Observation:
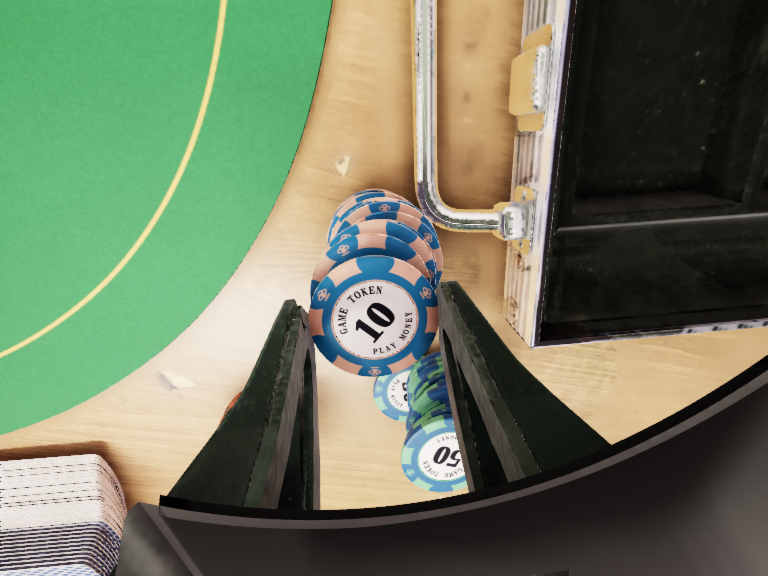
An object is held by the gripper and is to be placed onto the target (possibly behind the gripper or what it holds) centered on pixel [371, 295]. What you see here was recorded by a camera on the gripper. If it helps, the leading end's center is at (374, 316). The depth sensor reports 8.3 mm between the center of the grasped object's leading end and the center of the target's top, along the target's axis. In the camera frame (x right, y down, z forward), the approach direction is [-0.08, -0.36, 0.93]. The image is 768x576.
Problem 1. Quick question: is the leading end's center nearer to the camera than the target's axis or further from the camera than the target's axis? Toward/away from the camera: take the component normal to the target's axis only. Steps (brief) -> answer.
Leading end at (374, 316), target at (371, 295)
Gap along the axis ≈ 8.3 mm
Pushed straight on, it lands at (373, 305)
Its miss has a component of 10.9 px further from the camera
Scale that way ≈ 2.8 px/mm
Offset = 10.9 / 2.8 = 3.9 mm
Answer: further
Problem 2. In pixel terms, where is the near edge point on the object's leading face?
(365, 254)
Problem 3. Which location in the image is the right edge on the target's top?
(432, 286)
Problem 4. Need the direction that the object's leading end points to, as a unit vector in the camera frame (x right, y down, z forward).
[-0.08, -0.34, 0.94]
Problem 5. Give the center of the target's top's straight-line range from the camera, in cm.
12.4 cm
